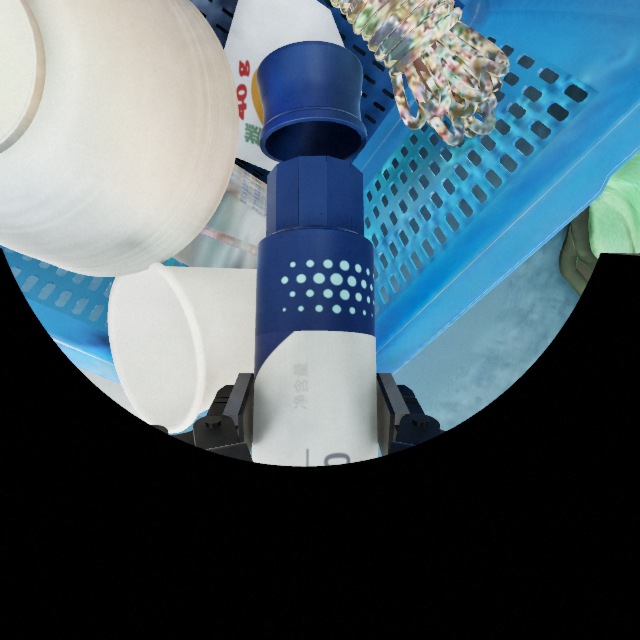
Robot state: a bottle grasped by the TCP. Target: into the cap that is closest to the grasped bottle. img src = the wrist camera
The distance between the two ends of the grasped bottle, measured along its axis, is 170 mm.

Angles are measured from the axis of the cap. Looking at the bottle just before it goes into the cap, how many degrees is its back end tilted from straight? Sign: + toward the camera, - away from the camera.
+6.8°
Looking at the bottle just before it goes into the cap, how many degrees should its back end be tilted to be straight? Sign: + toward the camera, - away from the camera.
-6.8°
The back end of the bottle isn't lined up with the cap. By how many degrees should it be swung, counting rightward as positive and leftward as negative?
+3.0°
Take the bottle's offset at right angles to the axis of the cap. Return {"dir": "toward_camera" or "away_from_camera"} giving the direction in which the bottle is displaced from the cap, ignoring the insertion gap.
{"dir": "toward_camera"}
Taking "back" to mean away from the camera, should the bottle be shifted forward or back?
back
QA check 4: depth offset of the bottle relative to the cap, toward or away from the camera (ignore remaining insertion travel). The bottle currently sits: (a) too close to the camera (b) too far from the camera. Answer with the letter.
a
